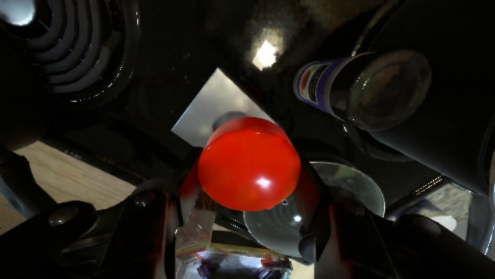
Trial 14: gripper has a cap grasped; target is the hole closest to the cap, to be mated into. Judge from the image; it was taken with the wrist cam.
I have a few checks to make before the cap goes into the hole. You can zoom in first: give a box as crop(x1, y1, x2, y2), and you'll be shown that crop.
crop(160, 50, 330, 220)
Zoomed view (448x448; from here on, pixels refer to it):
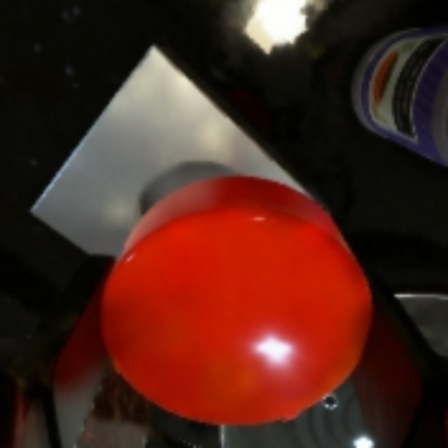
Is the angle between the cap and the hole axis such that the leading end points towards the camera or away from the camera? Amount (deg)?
towards, 1 deg
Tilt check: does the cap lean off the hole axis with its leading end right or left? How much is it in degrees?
0 deg
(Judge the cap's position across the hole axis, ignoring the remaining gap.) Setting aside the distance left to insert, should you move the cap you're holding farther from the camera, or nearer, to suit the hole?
Farther
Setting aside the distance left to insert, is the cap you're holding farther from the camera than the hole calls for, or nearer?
Nearer
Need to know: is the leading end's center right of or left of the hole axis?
right
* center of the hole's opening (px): (199,223)
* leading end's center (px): (234,277)
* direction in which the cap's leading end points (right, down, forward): [0.00, -0.43, 0.90]
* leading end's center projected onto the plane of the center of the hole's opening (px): (234,190)
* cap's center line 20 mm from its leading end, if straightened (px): (234,327)
